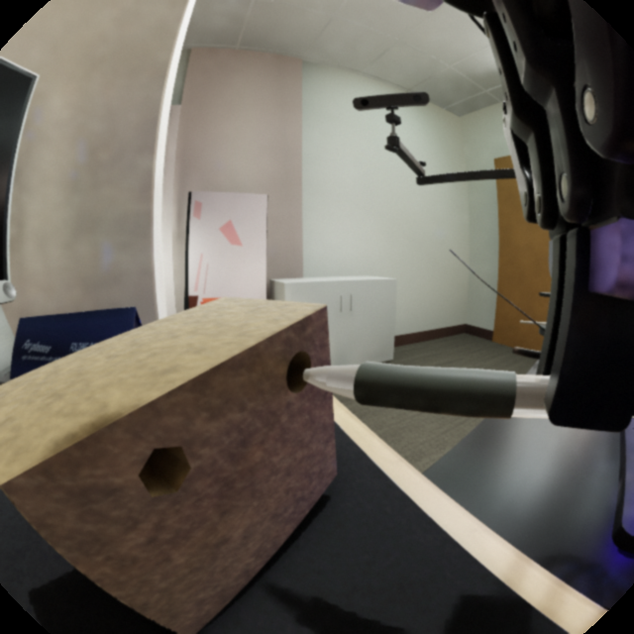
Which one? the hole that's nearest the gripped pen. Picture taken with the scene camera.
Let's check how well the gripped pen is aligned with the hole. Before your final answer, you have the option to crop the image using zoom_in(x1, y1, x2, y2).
zoom_in(260, 270, 450, 460)
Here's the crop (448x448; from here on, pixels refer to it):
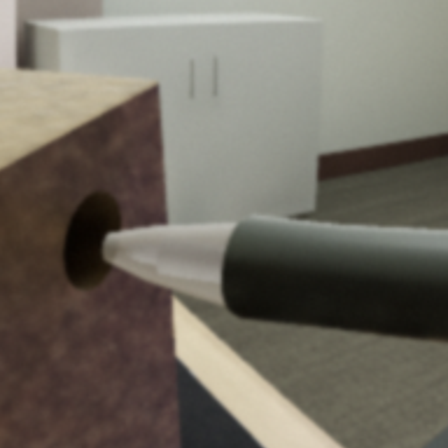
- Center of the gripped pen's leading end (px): (110, 247)
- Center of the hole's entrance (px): (94, 241)
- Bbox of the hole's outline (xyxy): [63, 190, 121, 290]
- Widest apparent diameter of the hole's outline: 102 px
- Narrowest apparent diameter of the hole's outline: 55 px
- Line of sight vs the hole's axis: 58 degrees
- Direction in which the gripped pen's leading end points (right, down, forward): [-0.85, -0.02, 0.52]
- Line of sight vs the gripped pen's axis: 58 degrees
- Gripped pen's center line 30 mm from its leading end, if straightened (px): (353, 298)
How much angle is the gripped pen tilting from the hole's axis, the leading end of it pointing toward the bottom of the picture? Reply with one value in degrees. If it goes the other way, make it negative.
+4
